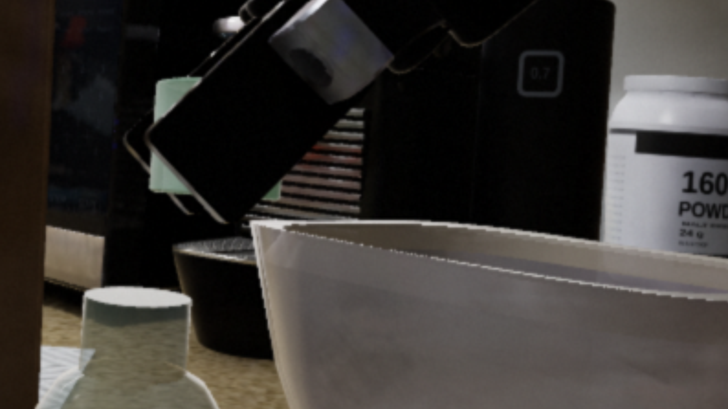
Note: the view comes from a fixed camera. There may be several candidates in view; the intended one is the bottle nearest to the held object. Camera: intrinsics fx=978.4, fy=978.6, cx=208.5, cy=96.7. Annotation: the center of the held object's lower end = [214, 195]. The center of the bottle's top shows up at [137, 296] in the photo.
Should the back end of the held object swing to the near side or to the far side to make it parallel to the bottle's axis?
Near side

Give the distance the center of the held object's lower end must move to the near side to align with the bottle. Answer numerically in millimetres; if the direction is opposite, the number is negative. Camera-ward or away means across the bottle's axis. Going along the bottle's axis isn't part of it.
+7.9

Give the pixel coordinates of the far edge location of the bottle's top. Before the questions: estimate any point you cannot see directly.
[140, 287]

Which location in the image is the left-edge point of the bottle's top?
[83, 293]

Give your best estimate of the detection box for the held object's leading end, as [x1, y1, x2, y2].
[149, 191, 279, 200]

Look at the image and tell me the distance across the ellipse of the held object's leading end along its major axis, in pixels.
131

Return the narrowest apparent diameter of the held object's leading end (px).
3

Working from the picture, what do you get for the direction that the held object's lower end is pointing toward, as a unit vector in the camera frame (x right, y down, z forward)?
[-0.07, 0.99, -0.11]

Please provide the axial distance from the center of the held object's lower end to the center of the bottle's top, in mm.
18.1

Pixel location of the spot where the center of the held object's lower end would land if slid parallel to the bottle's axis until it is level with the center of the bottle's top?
[207, 293]
